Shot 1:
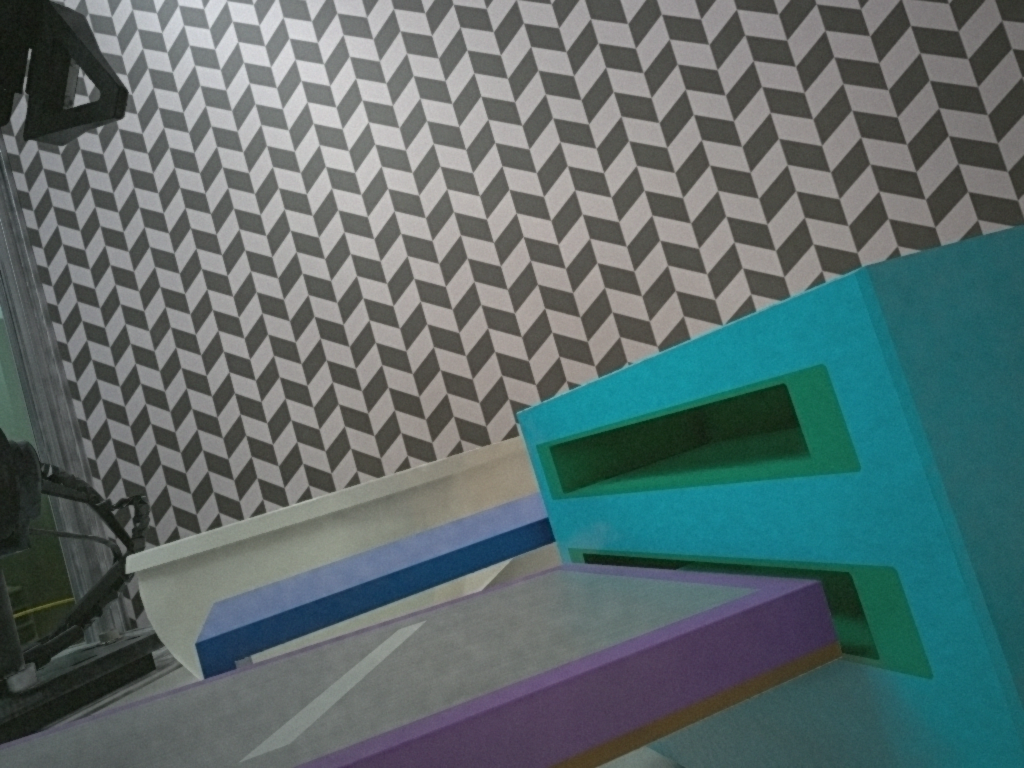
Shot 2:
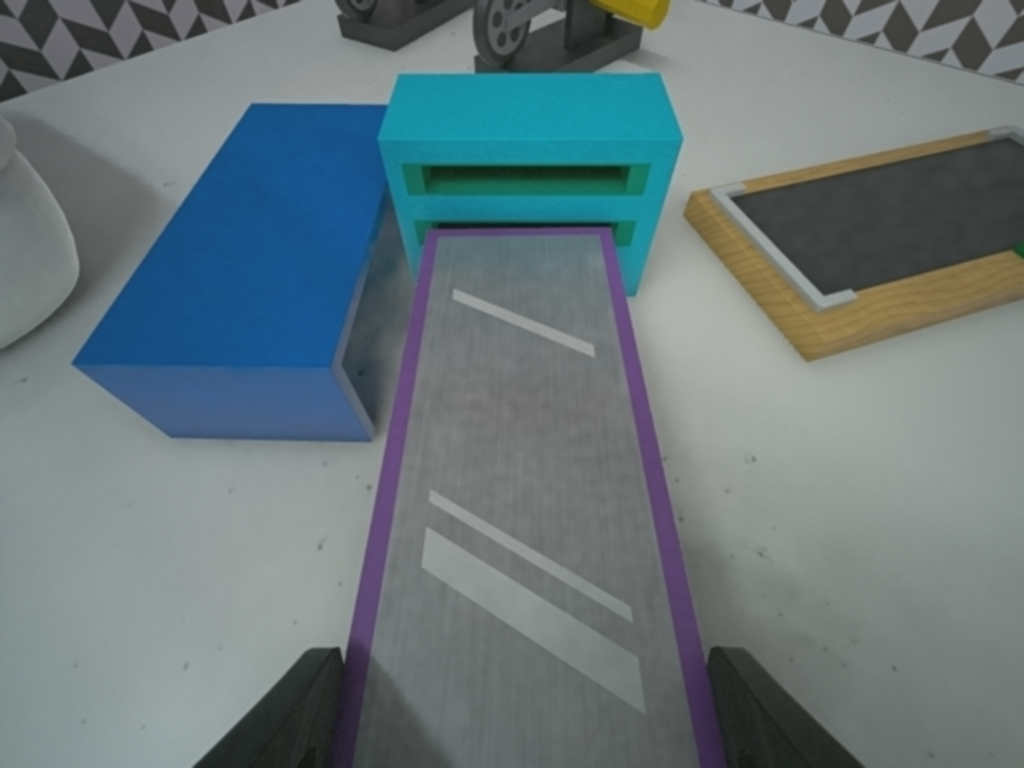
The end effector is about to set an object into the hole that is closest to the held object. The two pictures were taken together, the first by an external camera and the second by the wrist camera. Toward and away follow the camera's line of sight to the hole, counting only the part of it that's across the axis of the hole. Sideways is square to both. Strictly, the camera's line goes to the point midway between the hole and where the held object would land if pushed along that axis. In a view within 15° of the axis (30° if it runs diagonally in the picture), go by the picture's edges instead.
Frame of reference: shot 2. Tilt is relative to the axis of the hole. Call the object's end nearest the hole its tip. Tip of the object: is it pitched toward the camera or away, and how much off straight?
Away, 3°
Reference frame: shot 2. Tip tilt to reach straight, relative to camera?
3° toward the camera.
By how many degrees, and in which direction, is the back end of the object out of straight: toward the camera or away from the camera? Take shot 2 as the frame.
3°, toward the camera
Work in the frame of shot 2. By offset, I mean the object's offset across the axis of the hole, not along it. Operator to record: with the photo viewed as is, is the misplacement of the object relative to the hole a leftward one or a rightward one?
Leftward
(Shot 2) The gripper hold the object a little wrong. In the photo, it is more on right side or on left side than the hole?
Left side
